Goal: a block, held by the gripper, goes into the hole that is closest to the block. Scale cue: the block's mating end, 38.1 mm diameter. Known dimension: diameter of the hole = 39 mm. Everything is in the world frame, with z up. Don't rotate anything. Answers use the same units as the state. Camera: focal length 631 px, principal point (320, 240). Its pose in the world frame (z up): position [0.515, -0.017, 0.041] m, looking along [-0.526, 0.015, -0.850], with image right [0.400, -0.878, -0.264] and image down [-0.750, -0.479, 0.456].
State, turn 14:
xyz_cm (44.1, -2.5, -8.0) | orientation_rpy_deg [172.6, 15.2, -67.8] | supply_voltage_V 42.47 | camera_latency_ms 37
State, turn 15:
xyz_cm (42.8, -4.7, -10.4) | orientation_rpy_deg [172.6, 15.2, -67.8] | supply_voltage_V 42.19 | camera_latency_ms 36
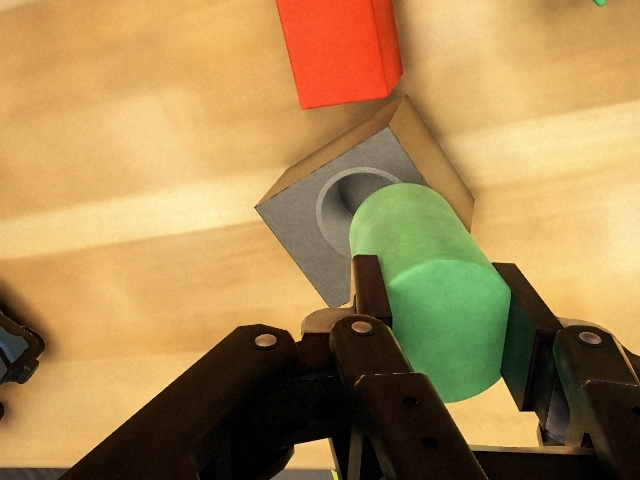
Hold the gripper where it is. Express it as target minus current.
(0.0, 0.0, 0.0)
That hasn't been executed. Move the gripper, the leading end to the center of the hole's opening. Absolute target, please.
(41.0, -3.4, -13.7)
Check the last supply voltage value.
42.19 V
